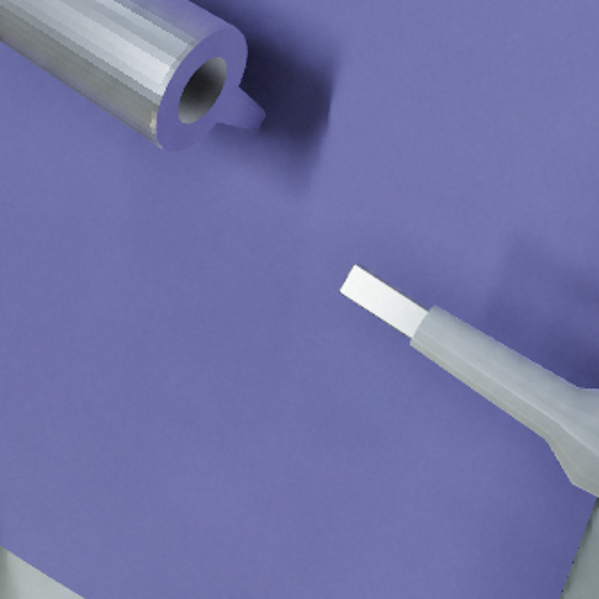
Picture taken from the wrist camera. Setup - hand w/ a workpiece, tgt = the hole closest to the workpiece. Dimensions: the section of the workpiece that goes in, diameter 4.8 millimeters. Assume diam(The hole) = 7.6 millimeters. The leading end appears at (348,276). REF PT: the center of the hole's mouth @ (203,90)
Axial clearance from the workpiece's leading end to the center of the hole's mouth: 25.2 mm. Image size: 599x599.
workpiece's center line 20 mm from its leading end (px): (543,402)
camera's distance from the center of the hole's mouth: 8.7 cm
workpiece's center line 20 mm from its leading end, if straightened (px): (544,400)
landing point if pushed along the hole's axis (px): (135,138)
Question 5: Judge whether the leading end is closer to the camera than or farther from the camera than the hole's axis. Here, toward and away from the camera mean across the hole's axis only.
closer
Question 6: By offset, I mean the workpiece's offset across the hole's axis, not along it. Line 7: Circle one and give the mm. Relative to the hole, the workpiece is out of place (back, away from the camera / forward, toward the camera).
Forward, toward the camera, 6.7 mm
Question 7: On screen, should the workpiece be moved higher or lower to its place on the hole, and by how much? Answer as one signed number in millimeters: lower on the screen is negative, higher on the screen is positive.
+7.5 mm
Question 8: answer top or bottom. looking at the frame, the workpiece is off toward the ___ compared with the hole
bottom
